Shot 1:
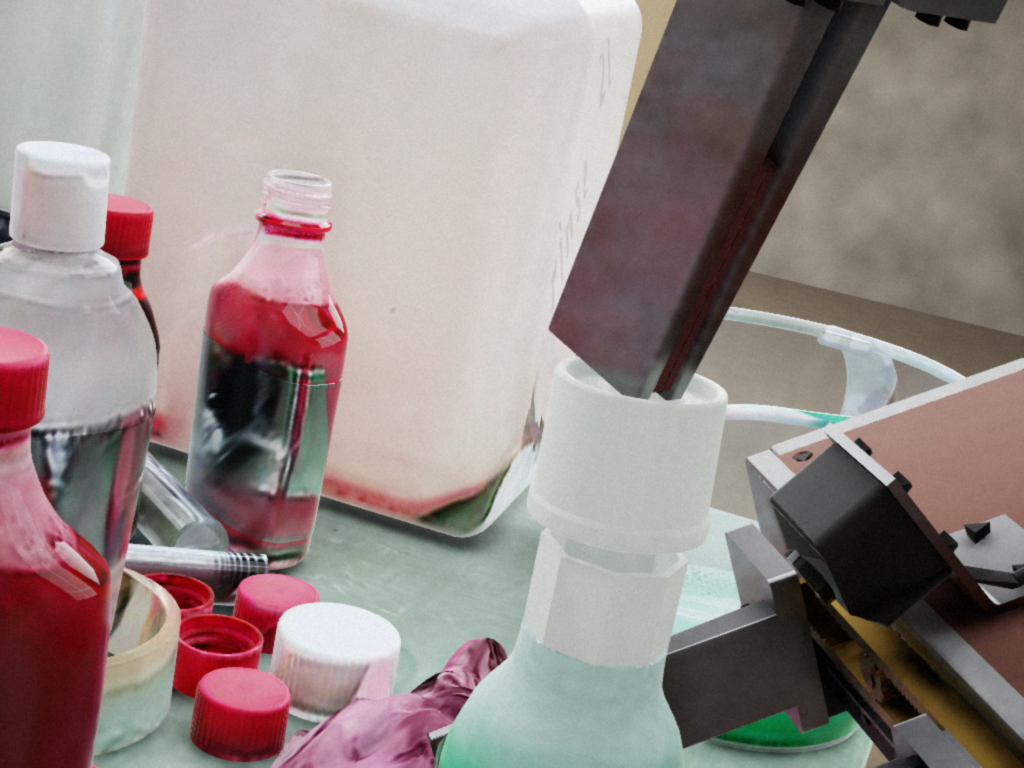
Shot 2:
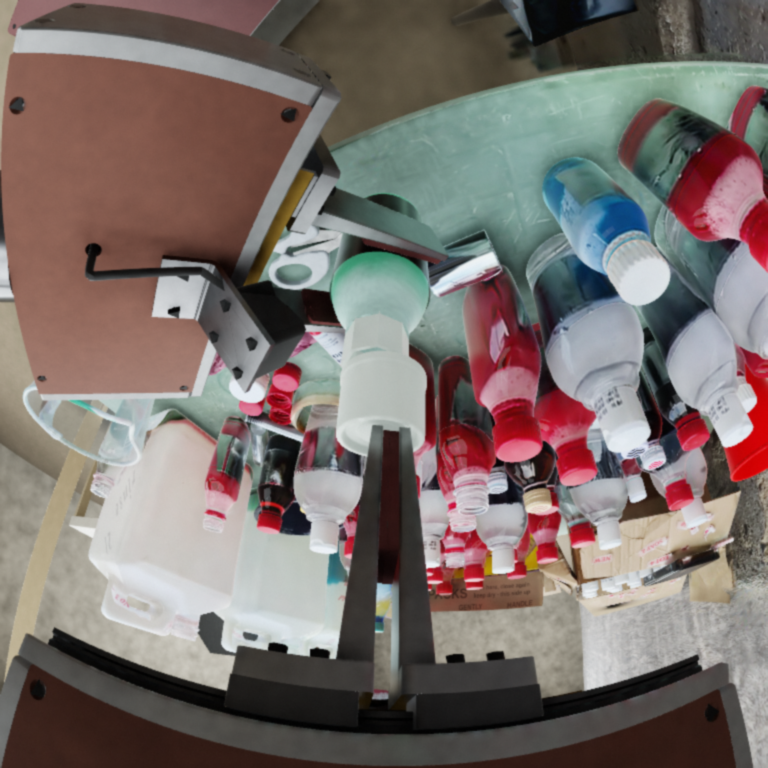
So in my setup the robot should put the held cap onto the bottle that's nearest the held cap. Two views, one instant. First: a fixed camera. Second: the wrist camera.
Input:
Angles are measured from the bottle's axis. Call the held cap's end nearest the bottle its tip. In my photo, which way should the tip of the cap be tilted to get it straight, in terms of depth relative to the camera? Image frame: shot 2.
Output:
Away from the camera

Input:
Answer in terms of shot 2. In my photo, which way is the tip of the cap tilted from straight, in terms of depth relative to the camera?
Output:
Toward the camera

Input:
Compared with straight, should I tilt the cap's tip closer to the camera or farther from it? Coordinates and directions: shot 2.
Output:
Farther from the camera.

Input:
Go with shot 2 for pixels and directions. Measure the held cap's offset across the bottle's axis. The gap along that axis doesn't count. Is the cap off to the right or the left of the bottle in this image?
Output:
The right

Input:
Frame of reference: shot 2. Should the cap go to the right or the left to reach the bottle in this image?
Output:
The left

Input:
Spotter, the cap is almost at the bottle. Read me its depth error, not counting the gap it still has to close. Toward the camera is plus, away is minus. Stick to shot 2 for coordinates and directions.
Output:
+2 mm

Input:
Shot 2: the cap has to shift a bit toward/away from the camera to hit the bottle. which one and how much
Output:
away, 2 mm

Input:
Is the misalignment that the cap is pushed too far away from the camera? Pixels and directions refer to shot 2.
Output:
No
